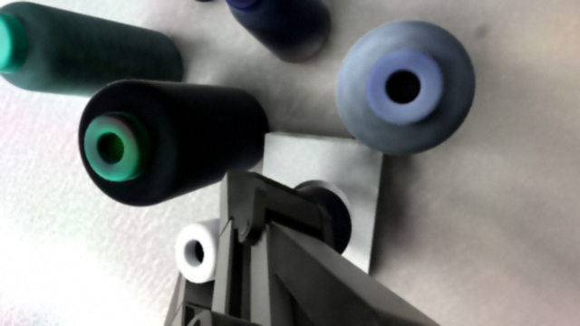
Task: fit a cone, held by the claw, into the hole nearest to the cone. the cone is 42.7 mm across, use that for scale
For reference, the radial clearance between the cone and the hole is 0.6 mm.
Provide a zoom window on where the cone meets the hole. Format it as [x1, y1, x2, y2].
[170, 76, 420, 326]
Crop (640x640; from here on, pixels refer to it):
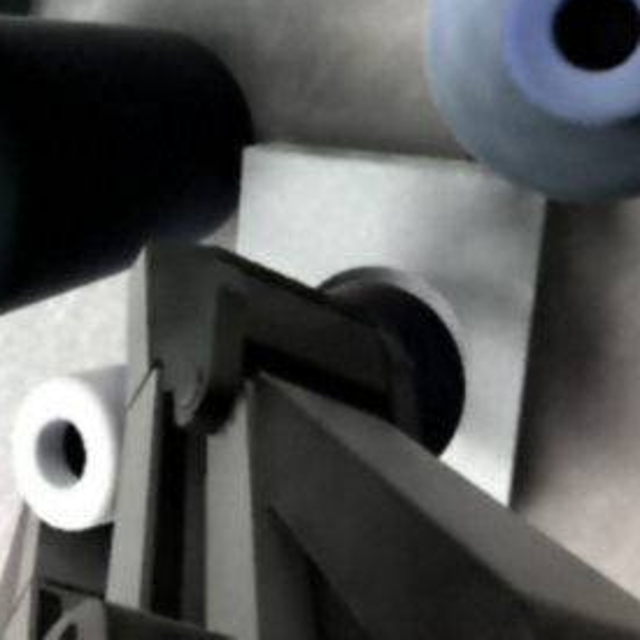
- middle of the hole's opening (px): (376, 353)
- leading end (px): (375, 379)
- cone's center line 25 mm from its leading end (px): (317, 393)
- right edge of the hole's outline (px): (467, 361)
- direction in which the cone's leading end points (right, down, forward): [0.52, 0.05, 0.86]
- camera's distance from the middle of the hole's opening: 21.7 cm
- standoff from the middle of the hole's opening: 0.0242 m
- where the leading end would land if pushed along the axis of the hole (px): (395, 347)
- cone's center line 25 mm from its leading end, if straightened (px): (349, 421)

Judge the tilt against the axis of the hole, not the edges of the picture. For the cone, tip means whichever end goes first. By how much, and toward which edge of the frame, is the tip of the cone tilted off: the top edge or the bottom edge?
10.5° toward the bottom edge

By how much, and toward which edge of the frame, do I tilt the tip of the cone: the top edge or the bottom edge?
10.5° toward the top edge

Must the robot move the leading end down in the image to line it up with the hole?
yes

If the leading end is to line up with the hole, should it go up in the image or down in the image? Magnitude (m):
0.0018 m down
